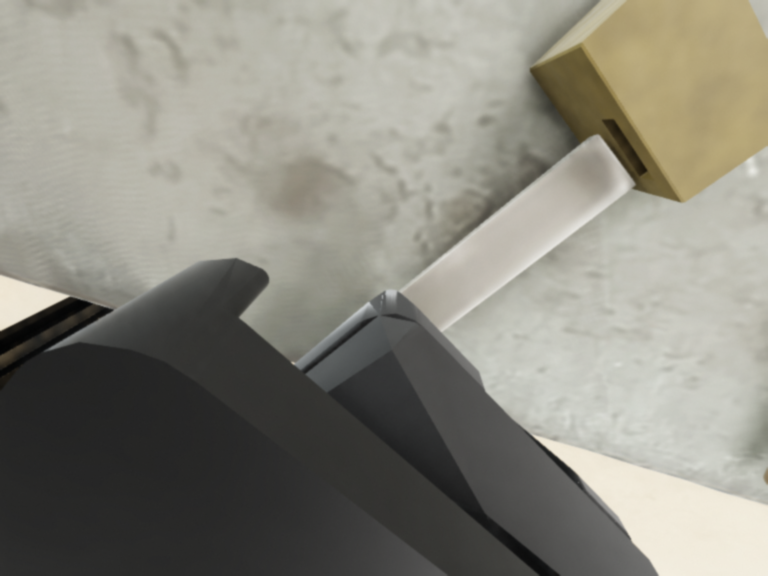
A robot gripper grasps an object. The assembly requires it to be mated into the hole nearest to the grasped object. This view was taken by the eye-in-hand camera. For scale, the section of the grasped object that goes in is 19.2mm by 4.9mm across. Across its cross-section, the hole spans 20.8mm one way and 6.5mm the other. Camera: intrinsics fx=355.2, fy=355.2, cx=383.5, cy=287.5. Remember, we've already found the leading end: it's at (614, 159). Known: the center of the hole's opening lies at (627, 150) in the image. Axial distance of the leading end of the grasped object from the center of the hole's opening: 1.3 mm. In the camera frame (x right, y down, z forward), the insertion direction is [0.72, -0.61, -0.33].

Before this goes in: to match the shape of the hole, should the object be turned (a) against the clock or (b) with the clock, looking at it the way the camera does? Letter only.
b
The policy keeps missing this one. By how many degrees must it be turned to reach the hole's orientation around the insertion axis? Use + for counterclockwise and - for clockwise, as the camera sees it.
-8°
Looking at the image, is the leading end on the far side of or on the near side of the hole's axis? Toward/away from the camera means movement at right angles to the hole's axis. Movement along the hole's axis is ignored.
far side
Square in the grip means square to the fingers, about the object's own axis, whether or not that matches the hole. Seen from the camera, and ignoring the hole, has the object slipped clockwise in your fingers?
No
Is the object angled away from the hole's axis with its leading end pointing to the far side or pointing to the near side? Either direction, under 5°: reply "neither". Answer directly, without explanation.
neither
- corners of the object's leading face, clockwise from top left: (591, 134), (599, 132), (637, 184), (629, 184)
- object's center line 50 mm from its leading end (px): (476, 267)
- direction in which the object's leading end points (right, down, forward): [0.73, -0.62, -0.28]
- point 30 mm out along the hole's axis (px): (532, 224)
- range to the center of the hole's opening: 12.2 cm
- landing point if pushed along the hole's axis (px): (618, 156)
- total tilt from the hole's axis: 3°
